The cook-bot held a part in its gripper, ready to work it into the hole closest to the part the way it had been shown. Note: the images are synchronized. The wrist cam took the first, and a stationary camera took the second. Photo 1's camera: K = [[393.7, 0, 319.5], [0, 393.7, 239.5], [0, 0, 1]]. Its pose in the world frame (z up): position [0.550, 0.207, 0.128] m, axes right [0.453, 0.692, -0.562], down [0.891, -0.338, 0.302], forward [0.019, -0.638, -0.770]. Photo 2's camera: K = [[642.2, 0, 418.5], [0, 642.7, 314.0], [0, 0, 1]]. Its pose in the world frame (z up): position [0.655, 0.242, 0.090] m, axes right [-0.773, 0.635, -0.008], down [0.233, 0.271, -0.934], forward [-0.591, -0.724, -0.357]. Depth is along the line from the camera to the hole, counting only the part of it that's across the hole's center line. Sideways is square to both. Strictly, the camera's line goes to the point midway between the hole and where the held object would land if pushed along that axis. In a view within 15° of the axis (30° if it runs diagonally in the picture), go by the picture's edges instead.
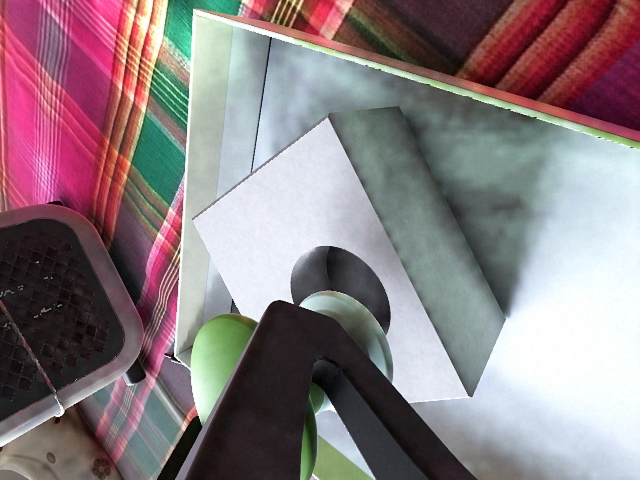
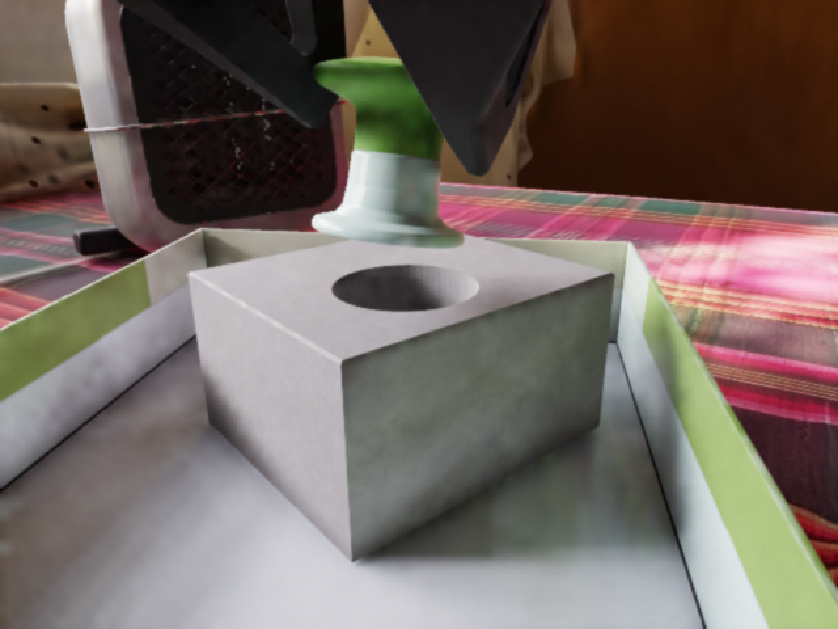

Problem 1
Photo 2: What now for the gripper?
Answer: Tilt the part's rear end 8.0° to the left and 7.7° nearer to the camera, pivoting on its leading end. Shift the part 3.5 mm to the right and 10.0 mm further from the camera. Then slide it straight in.
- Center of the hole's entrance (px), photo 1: (336, 301)
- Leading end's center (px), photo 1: (339, 351)
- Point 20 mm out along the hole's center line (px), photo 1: (293, 336)
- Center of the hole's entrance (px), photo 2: (405, 285)
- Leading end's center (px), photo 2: (388, 236)
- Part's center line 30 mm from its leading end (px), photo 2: (405, 81)
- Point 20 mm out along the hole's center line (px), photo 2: (403, 197)
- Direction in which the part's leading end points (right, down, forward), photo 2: [-0.13, 0.97, 0.22]
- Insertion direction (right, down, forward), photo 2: [0.01, 0.93, 0.36]
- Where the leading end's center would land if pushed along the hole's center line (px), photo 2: (389, 300)
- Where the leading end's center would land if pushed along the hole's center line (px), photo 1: (366, 325)
